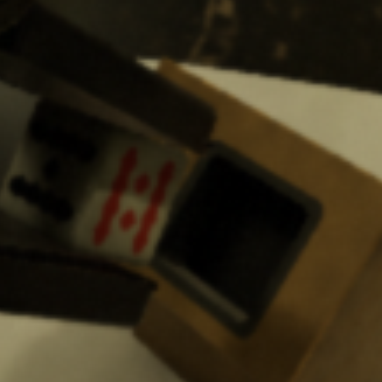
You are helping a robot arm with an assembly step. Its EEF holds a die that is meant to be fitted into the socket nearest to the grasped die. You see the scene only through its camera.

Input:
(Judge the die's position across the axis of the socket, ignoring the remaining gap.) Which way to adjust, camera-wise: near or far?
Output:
Near.
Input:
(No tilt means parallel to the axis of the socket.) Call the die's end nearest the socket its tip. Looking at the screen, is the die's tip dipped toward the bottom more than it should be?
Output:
No
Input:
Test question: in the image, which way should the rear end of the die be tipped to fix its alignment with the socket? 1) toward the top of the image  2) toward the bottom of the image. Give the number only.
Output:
1
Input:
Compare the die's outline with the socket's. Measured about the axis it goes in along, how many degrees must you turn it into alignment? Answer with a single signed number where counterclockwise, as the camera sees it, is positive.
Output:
-9 degrees
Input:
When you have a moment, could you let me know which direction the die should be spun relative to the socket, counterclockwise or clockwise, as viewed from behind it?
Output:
Clockwise
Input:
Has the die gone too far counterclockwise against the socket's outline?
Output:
Yes
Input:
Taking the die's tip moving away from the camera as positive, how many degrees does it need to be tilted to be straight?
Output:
5°
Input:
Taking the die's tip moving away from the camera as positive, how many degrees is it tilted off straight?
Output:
-5°
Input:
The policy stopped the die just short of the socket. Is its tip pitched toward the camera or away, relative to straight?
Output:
Its tip is pitched toward the camera.
